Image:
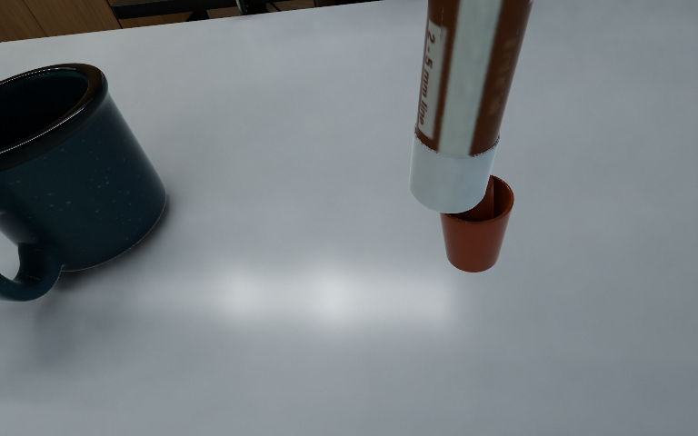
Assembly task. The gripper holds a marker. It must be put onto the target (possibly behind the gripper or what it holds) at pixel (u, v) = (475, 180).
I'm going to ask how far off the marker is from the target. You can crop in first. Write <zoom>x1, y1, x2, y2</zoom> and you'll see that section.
<zoom>350, 80, 530, 260</zoom>
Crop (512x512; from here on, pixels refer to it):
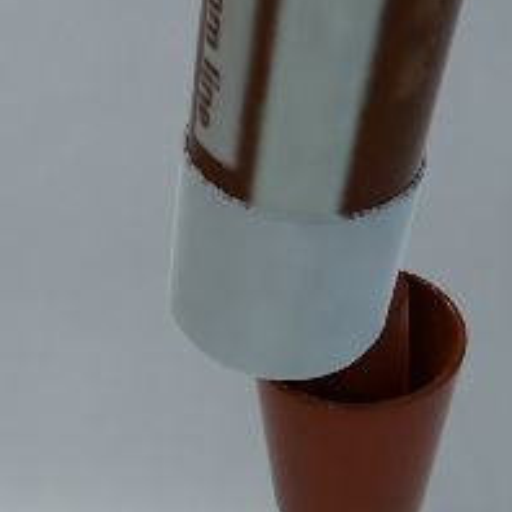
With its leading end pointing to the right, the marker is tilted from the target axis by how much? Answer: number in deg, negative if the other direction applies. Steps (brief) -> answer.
Leading end at [273, 309]
20 mm back along its center line: [309, 106]
If it were straight, that would be at [269, 107]
The difference has a component of 39.3 px to the right
At about 14.2 px/mm, that's 39.3 / 14.2 = 2.8 mm
Its top leans asin(2.8 / 20) = 8° that way, so its leading end points to the left
Answer: -8
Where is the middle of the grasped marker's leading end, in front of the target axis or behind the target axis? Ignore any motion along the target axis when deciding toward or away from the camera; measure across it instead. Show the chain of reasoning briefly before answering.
Leading end at [273, 309], target at [357, 286]
Gap along the axis ≈ 2.8 mm
Pushed straight on, it lands at [274, 333]
Its miss has a component of 46.0 px toward the viewer
Scale that way ≈ 7.99 px/mm
Offset = 46.0 / 7.99 = 5.8 mm
Answer: In front
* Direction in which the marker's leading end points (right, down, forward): [0.03, 0.68, 0.73]
